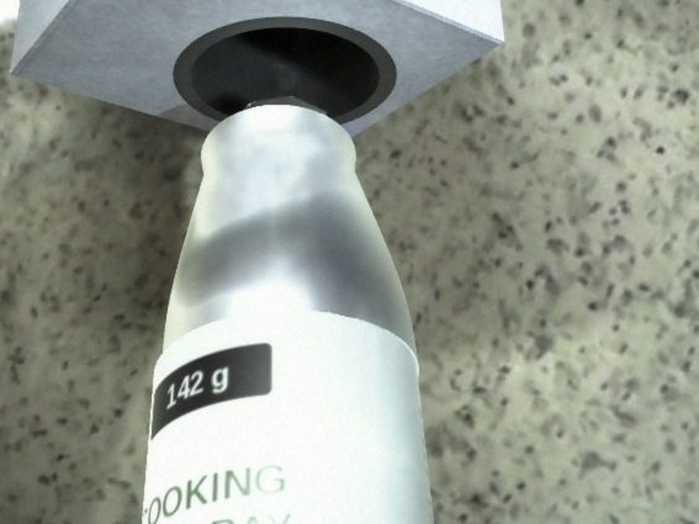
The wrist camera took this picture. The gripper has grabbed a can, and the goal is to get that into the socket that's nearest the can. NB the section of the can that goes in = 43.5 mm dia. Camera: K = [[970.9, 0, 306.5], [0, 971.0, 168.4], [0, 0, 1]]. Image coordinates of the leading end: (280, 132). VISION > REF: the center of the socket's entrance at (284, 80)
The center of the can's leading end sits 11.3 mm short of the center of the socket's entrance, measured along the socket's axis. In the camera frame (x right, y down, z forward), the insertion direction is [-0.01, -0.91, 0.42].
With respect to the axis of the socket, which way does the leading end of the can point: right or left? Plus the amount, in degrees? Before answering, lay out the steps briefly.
Leading end at (280, 132)
50 mm back along its center line: (283, 305)
If it were straight, that would be at (281, 329)
The difference has a component of 2.5 px right
At about 4.55 px/mm, that's 2.5 / 4.55 = 0.5 mm
Its back end leans asin(0.5 / 50) = 1° that way, so its leading end points left
Final answer: left, 1 degree
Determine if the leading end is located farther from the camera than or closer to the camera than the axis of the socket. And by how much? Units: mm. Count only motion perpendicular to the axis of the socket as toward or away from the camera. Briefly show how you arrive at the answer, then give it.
Leading end at (280, 132), socket at (284, 80)
Gap along the axis ≈ 11.3 mm
Pushed straight in, it lands at (280, 91)
Its miss has a component of 11.3 px farther from the camera
Scale that way ≈ 1.99 px/mm
Offset = 11.3 / 1.99 = 5.7 mm
Final answer: farther, 5.7 mm
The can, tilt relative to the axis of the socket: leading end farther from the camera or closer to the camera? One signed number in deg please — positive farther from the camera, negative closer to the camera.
15
